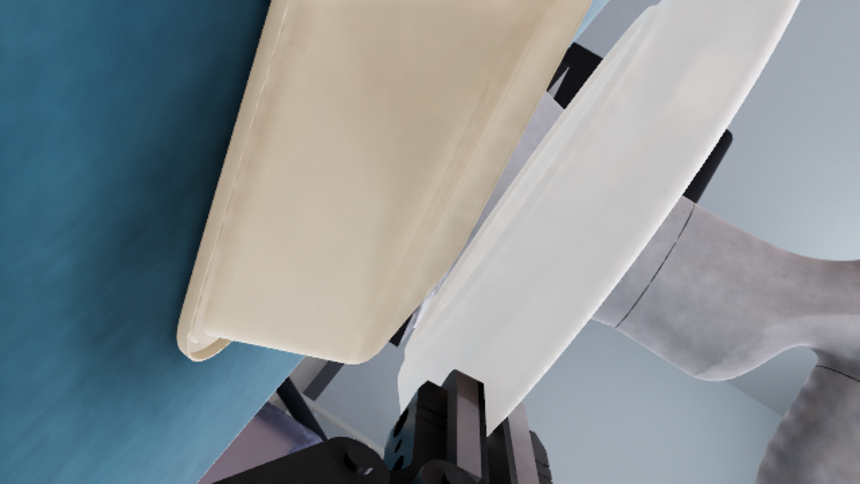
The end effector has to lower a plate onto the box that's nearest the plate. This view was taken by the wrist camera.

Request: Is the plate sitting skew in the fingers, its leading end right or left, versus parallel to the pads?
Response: left
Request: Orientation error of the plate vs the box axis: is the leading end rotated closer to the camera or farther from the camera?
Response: closer
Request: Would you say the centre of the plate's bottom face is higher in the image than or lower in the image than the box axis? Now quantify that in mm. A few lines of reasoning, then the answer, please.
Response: Leading end at [521, 183], box at [489, 165]
Gap along the axis ≈ 11.2 mm
Pushed straight on, it lands at [490, 164]
Its miss has a component of 0.9 px up in the image
Scale that way ≈ 3.28 px/mm
Offset = 0.9 / 3.28 = 0.3 mm
Final answer: higher, 0.3 mm
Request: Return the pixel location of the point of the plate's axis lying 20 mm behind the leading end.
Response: [575, 221]
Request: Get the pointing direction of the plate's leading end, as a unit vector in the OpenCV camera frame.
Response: [-0.82, -0.57, 0.00]
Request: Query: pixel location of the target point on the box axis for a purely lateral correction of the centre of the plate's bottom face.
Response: [520, 184]
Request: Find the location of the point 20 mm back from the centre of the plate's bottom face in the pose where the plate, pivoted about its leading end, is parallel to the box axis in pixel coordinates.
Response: [578, 217]
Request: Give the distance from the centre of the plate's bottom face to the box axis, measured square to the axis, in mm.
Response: 0.4 mm
